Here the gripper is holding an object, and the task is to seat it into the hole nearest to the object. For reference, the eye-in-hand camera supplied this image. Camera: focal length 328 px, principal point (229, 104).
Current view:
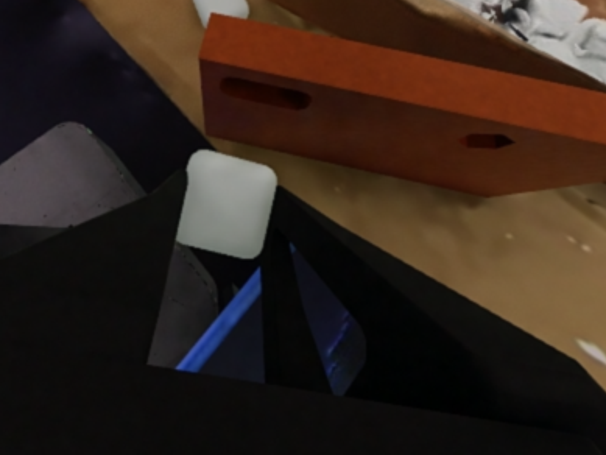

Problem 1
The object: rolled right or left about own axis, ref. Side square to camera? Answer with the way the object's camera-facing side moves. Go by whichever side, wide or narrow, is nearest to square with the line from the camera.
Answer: Right
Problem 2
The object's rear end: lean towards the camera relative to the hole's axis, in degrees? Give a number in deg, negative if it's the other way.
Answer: -11
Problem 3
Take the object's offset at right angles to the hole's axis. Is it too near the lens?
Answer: No
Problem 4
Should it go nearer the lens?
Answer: Yes
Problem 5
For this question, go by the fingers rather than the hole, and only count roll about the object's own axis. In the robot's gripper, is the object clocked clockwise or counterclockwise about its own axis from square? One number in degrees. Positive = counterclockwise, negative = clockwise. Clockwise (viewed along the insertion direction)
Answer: 1
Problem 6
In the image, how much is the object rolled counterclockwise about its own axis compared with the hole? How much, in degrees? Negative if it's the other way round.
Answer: -9
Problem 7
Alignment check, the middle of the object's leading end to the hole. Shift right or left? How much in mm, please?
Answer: 5.3 mm right
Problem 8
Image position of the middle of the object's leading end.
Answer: (236, 157)
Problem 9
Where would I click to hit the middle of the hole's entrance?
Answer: (264, 94)
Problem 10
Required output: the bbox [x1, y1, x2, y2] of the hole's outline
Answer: [219, 76, 311, 110]
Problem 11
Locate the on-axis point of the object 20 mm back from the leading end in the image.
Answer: (220, 217)
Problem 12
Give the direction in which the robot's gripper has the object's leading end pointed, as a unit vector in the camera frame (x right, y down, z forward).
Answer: [0.25, -0.95, 0.19]
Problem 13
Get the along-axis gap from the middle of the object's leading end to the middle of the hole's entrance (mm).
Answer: 23.6
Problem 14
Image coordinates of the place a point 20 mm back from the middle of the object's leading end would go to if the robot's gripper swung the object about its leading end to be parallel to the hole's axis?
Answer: (223, 219)
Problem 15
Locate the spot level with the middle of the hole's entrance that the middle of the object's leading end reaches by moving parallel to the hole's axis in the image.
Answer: (249, 95)
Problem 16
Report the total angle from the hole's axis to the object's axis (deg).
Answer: 11
